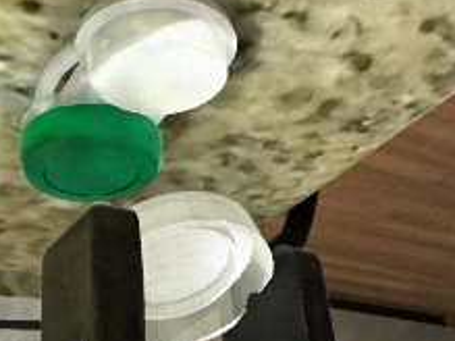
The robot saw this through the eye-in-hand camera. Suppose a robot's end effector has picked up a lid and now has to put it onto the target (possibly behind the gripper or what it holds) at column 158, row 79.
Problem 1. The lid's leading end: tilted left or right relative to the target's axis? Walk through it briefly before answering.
Leading end at (169, 257)
10 mm back along its center line: (185, 304)
If it were straight, that would be at (174, 314)
The difference has a component of 11.5 px right
At about 6.13 px/mm, that's 11.5 / 6.13 = 1.9 mm
Its rear end leans asin(1.9 / 10) = 11° that way, so its leading end points left
=> Left

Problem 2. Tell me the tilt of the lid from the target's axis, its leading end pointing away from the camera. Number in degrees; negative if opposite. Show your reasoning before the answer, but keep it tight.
If it were straight, the lid would be seen about 67° from end-on
It's seen about 51° from end-on
Its rear end leans 67 - 51 = 16° towards the camera, so its leading end points away from the camera
=> 16

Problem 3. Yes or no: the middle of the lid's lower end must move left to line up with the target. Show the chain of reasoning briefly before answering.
Leading end at (169, 257), target at (158, 79)
Gap along the axis ≈ 34.5 mm
Pushed straight on, it lands at (156, 96)
Its miss has a component of 3.7 px left
Scale that way ≈ 5.1 px/mm
Offset = 3.7 / 5.1 = 0.7 mm
=> No

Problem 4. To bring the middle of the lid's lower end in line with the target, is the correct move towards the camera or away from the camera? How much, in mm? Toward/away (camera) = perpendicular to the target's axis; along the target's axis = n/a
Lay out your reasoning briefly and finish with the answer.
Leading end at (169, 257), target at (158, 79)
Gap along the axis ≈ 34.5 mm
Pushed straight on, it lands at (156, 96)
Its miss has a component of 16.8 px away from the camera
Scale that way ≈ 3.03 px/mm
Offset = 16.8 / 3.03 = 5.5 mm
=> Towards, 5.5 mm

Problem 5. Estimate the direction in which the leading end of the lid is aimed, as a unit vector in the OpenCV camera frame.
[-0.20, -0.59, 0.78]

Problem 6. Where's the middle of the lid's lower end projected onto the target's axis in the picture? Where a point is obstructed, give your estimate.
(172, 244)

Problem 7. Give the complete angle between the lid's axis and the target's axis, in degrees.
20 degrees
